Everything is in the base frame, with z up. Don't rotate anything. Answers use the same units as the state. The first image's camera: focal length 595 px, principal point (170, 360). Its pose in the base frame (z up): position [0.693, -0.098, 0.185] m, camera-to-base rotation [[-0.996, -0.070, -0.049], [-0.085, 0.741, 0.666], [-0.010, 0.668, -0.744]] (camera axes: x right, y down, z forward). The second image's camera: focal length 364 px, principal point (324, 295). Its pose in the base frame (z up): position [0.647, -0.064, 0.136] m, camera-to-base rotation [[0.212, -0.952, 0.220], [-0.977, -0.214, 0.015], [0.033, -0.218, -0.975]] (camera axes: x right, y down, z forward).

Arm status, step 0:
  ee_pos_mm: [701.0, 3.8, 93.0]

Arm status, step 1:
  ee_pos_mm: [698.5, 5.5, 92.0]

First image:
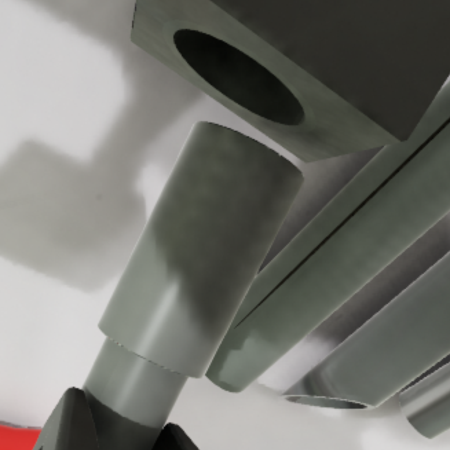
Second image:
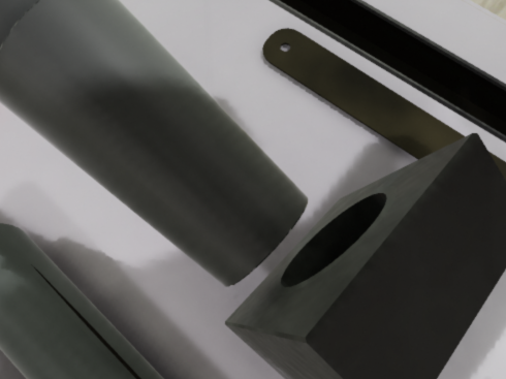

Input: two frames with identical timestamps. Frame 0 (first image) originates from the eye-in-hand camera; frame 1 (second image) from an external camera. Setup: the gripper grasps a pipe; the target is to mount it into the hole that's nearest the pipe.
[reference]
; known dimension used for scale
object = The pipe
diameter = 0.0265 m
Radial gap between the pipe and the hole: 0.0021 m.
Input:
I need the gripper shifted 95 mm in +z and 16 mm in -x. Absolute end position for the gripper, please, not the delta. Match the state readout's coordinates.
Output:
[682.5, 5.5, 187.0]
